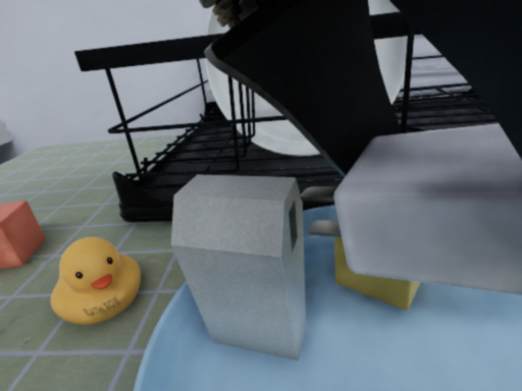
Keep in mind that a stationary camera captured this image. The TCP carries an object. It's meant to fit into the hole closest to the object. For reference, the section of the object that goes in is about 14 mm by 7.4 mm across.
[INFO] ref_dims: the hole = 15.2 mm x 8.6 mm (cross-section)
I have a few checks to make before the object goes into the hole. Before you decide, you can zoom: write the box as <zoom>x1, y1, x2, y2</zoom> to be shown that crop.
<zoom>270, 90, 510, 330</zoom>
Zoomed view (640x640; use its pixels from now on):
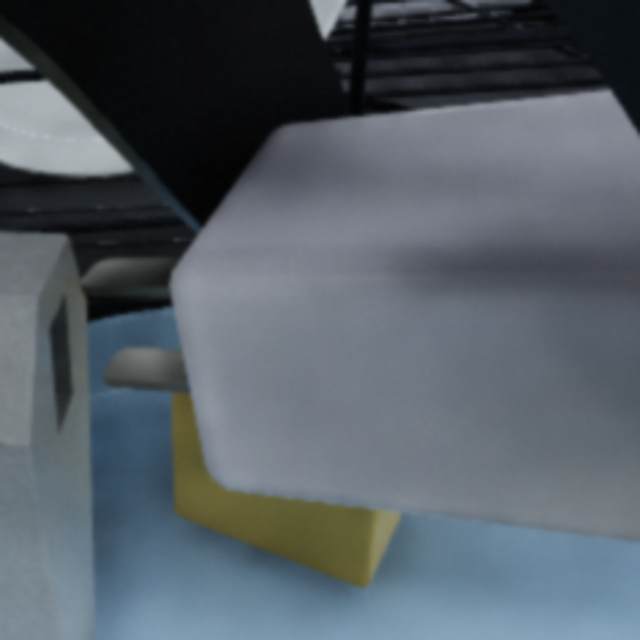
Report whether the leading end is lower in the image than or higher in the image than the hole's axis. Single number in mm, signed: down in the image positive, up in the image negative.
-5.3
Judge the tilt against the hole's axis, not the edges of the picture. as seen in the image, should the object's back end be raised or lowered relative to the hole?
it should be lowered.
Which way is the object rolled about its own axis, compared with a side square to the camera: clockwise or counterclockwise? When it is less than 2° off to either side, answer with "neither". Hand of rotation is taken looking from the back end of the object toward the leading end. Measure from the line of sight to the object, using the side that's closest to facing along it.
Counterclockwise
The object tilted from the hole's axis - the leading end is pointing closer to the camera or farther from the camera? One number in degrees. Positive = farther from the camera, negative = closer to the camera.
16
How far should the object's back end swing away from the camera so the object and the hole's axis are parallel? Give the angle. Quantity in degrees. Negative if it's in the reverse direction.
16
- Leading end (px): (99, 322)
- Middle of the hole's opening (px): (61, 363)
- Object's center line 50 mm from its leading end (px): (608, 335)
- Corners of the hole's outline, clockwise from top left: (65, 292), (72, 394), (58, 435), (49, 328)
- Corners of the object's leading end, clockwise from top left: (98, 258), (121, 355), (99, 387), (74, 286)
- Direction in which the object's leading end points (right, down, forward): [-0.83, 0.01, 0.56]
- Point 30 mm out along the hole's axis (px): (328, 384)
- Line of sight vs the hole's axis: 78°
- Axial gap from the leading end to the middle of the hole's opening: 4.0 mm
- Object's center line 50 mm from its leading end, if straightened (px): (579, 352)
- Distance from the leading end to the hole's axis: 5.5 mm
